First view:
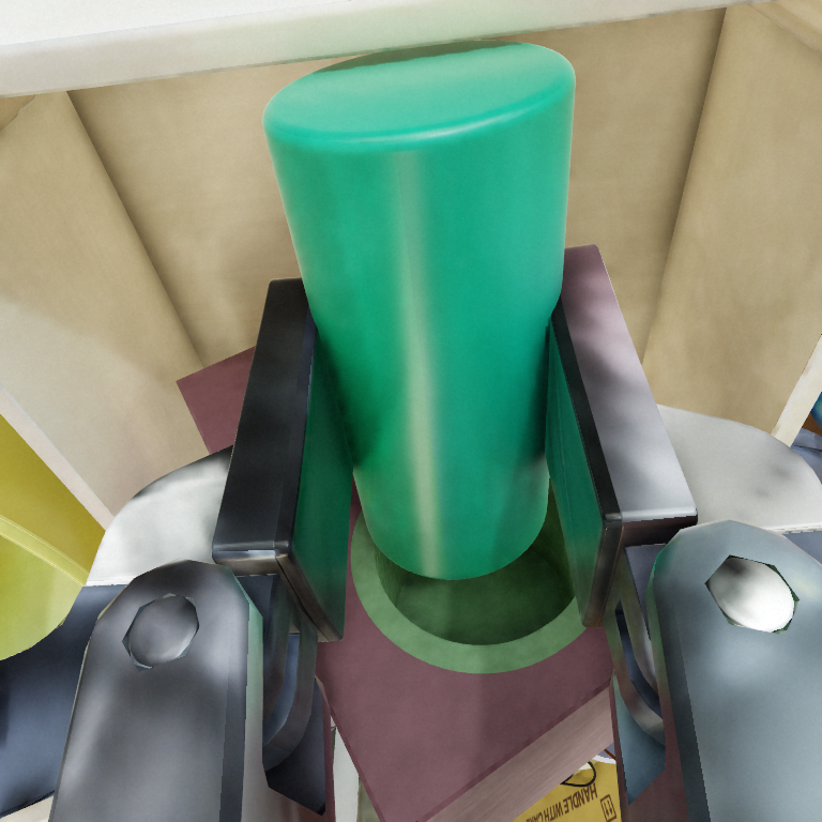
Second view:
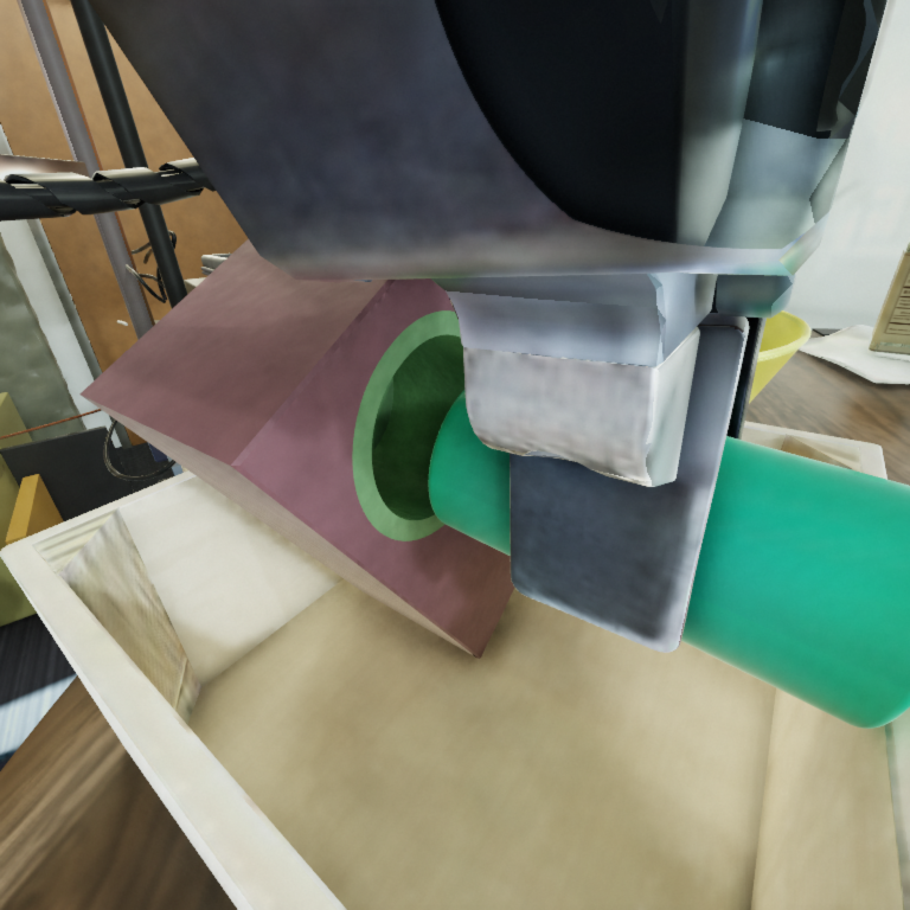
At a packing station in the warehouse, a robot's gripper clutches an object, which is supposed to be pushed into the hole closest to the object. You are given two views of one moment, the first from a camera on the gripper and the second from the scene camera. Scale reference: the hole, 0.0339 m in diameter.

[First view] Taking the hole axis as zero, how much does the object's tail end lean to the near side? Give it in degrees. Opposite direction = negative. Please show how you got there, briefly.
If it were straight, the object would be seen about 34° from end-on
It's seen about 39° from end-on
Its tail end leans 39 - 34 = 5° to the far side, so its leading end points to the near side
So: -5

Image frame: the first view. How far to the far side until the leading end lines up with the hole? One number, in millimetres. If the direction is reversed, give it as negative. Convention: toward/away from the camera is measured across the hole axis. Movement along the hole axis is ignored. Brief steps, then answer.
The first view: leading end at (454, 502), hole at (478, 539)
The second view: leading end at (473, 450), hole at (439, 430)
Let g be the gap along the axis, d the offset away from the first view's camera, and s the offset to the right in the first view
s ≈ -3.4 mm
In the first view it looks 5.9 mm out along the axis: 0.51 g + 0.86 d + 0.03 s = 5.9
In the second view it looks 6.9 mm out along the axis: 0.82 g + 0.29 d - 0.5 s = 6.9
Solving: g = 4.9 mm, d = 4.1 mm
So: -4.1

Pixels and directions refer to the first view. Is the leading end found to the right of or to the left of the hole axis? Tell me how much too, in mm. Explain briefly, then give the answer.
Leading end at (454, 502), hole at (478, 539)
Gap along the axis ≈ 5.0 mm
Pushed straight in, it lands at (456, 519)
Its miss has a component of 20.8 px left
Scale that way ≈ 6.18 px/mm
Offset = 20.8 / 6.18 = 3.4 mm
So: left, 3.4 mm

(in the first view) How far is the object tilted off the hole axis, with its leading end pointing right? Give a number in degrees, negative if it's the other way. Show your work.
Leading end at (454, 502)
50 mm back along its center line: (415, 197)
If it were straight, that would be at (425, 213)
The difference has a component of 9.1 px left
At about 9.98 px/mm, that's 9.1 / 9.98 = 0.9 mm
Its tail end leans asin(0.9 / 50) = 1° that way, so its leading end points right
So: 1

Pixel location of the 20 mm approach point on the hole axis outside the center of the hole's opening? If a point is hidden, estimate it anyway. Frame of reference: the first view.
(474, 462)

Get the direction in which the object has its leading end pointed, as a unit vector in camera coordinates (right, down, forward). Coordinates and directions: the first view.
[0.13, 0.73, 0.67]

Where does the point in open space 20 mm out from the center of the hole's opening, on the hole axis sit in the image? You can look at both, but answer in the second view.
(539, 458)

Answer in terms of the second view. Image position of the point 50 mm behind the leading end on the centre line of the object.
(794, 563)

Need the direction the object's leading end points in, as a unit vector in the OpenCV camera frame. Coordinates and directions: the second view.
[-0.82, -0.30, 0.49]

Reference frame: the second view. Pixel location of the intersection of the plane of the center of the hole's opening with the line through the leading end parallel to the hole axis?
(451, 443)
